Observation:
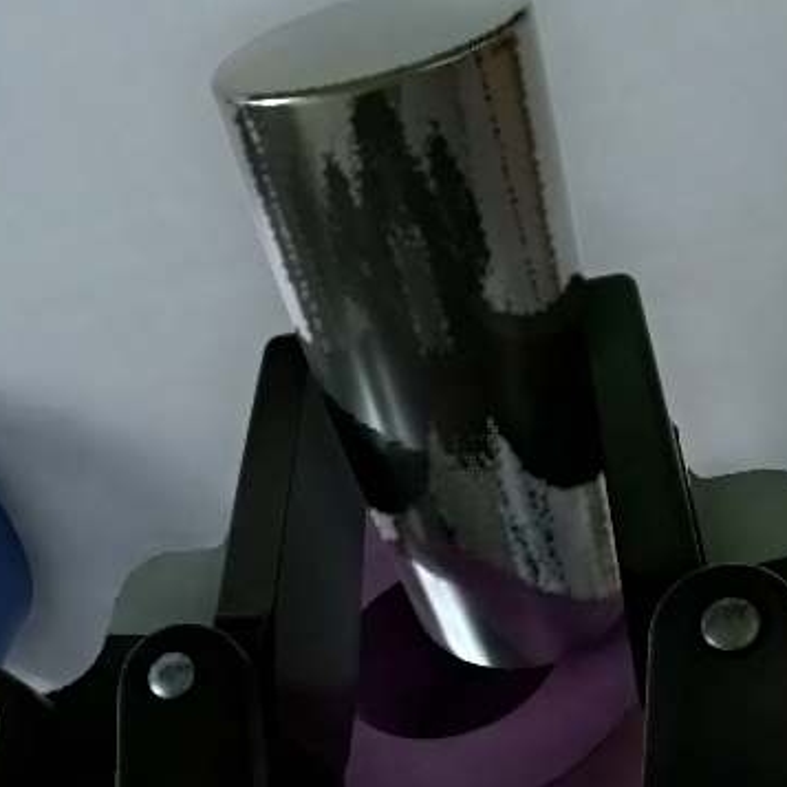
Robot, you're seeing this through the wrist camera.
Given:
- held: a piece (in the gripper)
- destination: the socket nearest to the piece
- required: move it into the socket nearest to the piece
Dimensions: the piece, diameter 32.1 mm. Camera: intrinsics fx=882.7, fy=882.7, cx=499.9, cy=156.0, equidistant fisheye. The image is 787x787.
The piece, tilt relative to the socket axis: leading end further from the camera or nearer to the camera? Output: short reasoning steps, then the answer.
Leading end at (524, 578)
50 mm back along its center line: (441, 301)
If it were straight, that would be at (405, 286)
The difference has a component of 23.9 px nearer to the camera
At about 3.78 px/mm, that's 23.9 / 3.78 = 6.3 mm
Its back end leans asin(6.3 / 50) = 7° that way, so its leading end points further from the camera
=> further
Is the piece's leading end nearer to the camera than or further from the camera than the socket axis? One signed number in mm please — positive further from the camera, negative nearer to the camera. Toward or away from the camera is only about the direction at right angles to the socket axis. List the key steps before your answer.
Leading end at (524, 578), socket at (448, 642)
Gap along the axis ≈ 3.1 mm
Pushed straight in, it lands at (529, 592)
Its miss has a component of 12.8 px further from the camera
Scale that way ≈ 4.83 px/mm
Offset = 12.8 / 4.83 = 2.7 mm
=> 2.7
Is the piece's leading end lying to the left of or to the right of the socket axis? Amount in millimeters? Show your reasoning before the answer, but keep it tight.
Leading end at (524, 578), socket at (448, 642)
Gap along the axis ≈ 3.1 mm
Pushed straight in, it lands at (529, 592)
Its miss has a component of 95.7 px to the right
Scale that way ≈ 6.93 px/mm
Offset = 95.7 / 6.93 = 13.8 mm
=> right, 13.8 mm
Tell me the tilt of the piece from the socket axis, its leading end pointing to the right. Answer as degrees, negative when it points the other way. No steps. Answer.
-3
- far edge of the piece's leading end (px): (487, 508)
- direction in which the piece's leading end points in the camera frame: [0.20, 0.89, 0.41]
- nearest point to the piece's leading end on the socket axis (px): (440, 629)
